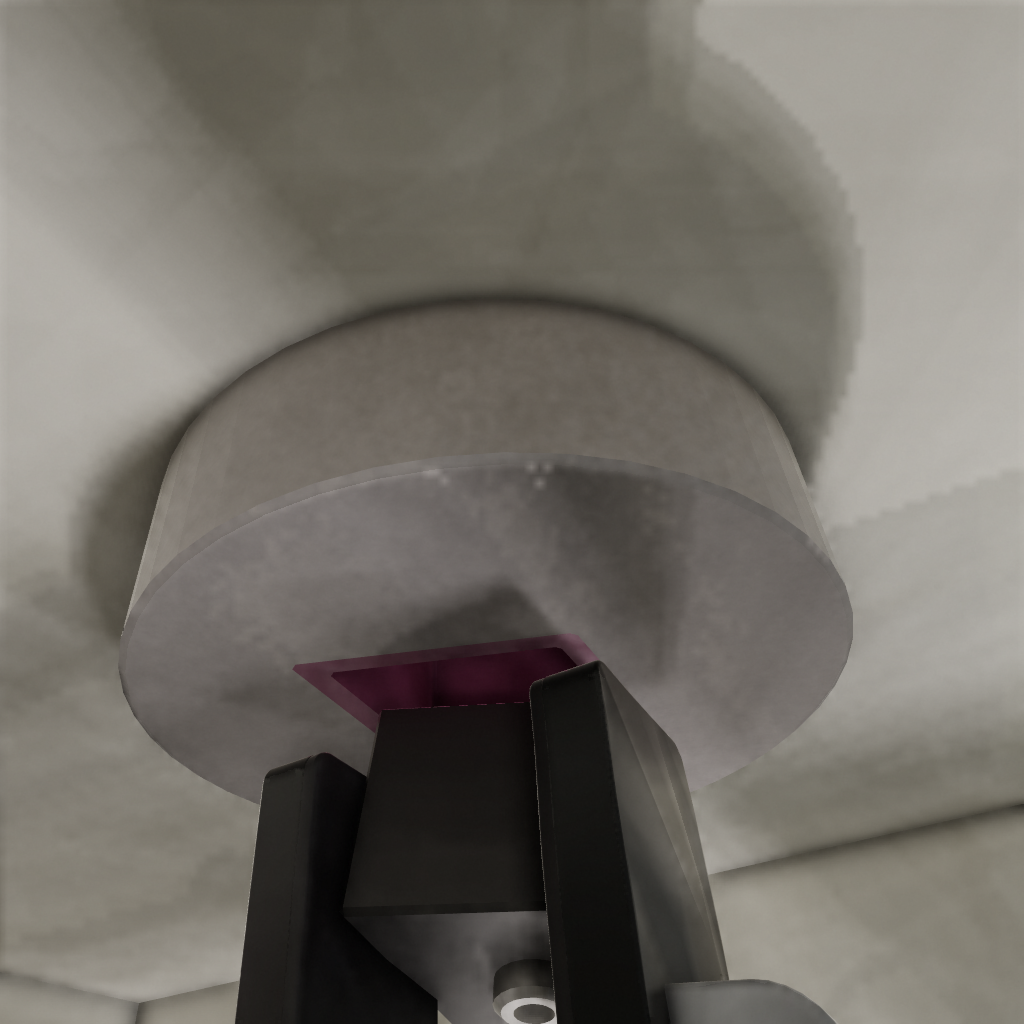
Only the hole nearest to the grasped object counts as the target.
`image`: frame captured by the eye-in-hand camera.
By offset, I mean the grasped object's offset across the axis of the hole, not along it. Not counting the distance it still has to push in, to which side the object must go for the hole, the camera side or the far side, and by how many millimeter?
To the camera side, 1.7 mm.

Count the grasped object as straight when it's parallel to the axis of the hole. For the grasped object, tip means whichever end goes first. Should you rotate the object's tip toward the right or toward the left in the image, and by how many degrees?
Toward the left, 5°

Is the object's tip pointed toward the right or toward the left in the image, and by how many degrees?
Toward the right, 5°

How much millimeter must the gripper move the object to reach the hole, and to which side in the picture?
4.3 mm to the left

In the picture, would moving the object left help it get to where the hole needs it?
Yes

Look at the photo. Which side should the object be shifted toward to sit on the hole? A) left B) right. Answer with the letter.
A

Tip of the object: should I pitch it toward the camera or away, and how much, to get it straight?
Toward, 14°

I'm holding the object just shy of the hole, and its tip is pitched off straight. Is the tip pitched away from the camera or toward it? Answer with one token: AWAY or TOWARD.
AWAY
